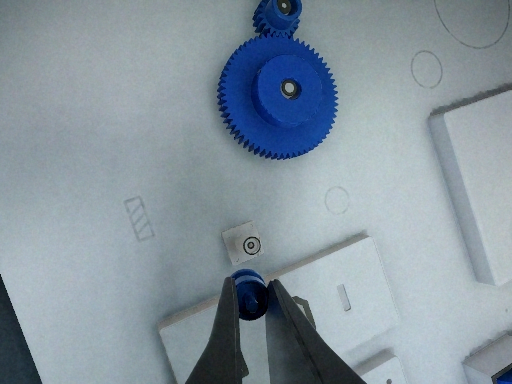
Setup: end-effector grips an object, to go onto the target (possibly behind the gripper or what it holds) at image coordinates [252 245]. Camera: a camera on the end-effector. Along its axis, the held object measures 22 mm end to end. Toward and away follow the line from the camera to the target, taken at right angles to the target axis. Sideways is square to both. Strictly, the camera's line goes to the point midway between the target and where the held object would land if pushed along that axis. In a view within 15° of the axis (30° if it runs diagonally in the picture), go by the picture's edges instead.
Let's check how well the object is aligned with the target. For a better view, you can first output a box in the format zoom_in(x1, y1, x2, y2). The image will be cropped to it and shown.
zoom_in(180, 200, 330, 350)
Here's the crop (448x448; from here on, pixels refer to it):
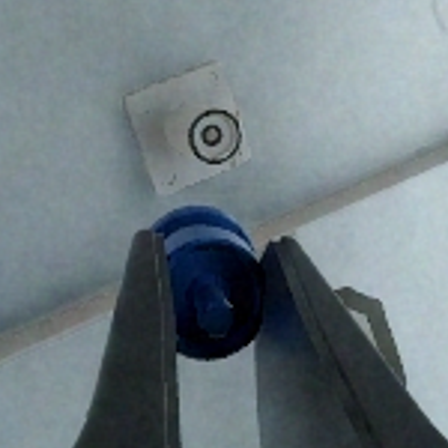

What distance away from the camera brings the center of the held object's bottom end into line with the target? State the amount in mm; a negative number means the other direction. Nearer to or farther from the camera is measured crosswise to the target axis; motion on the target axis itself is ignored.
4.7

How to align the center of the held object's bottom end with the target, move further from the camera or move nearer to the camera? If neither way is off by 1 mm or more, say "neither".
Further

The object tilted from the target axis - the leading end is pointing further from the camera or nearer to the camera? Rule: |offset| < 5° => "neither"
Further

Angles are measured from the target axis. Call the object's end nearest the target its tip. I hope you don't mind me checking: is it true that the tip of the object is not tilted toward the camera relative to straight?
Yes

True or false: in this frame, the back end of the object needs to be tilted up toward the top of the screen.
True

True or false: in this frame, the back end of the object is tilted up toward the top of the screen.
False

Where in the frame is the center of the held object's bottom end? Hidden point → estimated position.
[195, 264]

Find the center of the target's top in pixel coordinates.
[216, 136]

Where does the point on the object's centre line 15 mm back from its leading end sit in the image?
[209, 300]

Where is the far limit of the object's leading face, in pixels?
[247, 290]

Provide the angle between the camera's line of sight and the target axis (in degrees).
17.7

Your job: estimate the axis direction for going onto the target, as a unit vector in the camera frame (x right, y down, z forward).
[-0.30, 0.05, 0.95]

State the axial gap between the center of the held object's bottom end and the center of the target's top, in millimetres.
29.9

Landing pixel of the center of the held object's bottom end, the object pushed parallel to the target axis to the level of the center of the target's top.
[140, 223]

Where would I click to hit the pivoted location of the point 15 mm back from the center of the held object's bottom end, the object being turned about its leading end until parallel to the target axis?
[232, 291]

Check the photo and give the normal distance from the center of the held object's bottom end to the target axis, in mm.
17.1
